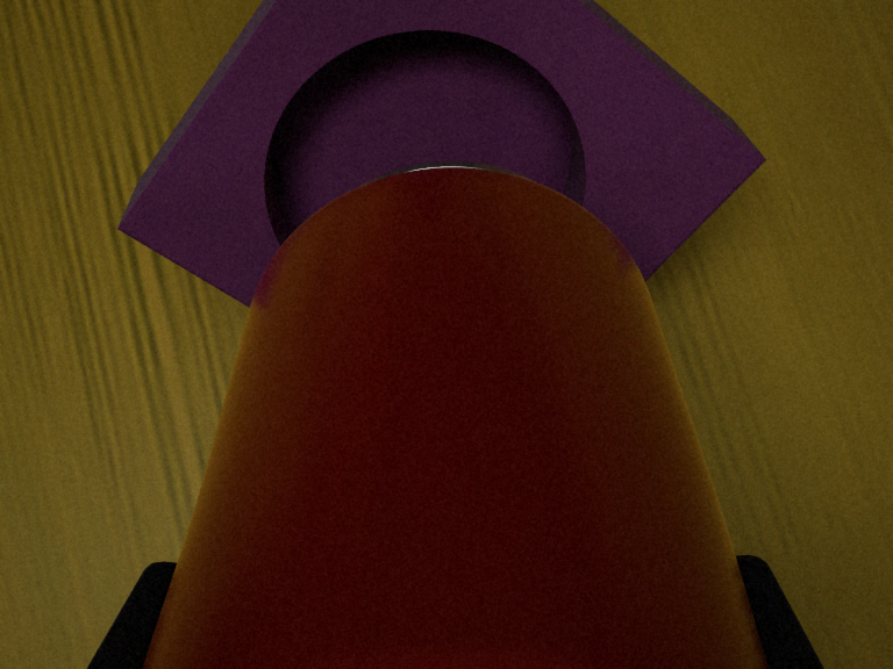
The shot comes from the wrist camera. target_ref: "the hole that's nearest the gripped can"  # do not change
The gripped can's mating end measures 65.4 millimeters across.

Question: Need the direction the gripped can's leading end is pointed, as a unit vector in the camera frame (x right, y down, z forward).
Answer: [0.00, -0.54, 0.84]

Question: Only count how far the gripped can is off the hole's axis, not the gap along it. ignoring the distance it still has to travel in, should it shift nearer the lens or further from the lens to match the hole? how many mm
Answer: nearer the lens, 2.1 mm

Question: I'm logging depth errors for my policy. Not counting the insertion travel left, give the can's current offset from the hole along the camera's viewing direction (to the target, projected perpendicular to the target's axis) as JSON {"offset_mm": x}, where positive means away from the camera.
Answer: {"offset_mm": 2.1}

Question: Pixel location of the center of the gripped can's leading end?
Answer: [450, 301]

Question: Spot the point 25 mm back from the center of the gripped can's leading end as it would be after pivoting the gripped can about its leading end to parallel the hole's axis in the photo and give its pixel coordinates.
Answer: [462, 383]

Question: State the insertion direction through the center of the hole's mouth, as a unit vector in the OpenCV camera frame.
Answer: [-0.07, -0.54, 0.84]

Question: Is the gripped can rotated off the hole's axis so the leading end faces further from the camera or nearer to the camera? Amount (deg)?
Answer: 0°

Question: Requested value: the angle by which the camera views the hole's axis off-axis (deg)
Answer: 25

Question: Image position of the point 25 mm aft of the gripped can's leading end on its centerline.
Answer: [450, 384]

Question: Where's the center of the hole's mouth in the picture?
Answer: [426, 190]

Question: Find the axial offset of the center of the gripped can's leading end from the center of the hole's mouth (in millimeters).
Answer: 42.1
